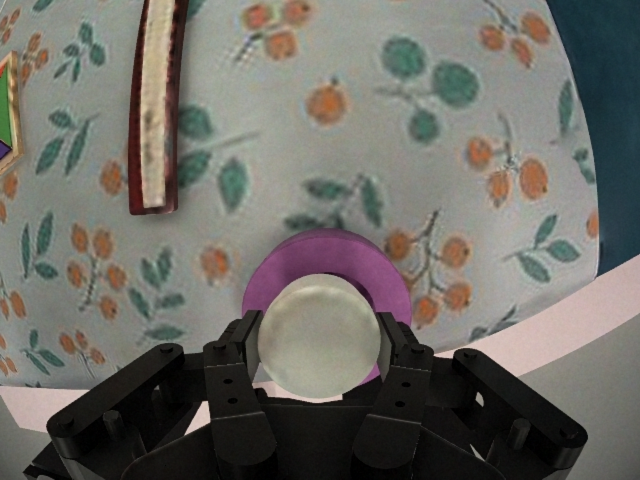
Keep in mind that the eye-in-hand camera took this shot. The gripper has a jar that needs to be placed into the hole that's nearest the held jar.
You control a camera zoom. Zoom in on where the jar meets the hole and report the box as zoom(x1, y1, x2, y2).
zoom(210, 230, 430, 450)
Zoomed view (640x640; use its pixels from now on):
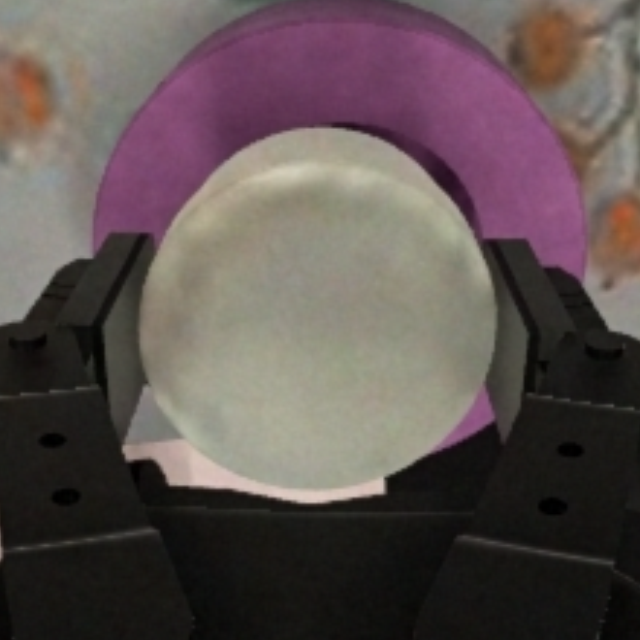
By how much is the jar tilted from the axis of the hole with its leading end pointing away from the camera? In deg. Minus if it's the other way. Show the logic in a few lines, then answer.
If it were straight, the jar would be seen about 24° from end-on
It's seen about 23° from end-on
Its back end leans 24 - 23 = 1° towards the camera, so its leading end points away from the camera
Answer: 1
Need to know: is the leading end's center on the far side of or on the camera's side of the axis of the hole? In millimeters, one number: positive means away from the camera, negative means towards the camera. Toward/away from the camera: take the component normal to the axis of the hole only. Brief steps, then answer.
Leading end at (317, 267), hole at (339, 267)
Gap along the axis ≈ 19.1 mm
Pushed straight in, it lands at (320, 227)
Its miss has a component of 39.2 px towards the camera
Scale that way ≈ 4.63 px/mm
Offset = 39.2 / 4.63 = 8.5 mm
Answer: -8.5
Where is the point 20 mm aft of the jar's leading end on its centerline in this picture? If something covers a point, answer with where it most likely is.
(314, 316)
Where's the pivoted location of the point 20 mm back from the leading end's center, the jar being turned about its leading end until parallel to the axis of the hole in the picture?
(313, 318)
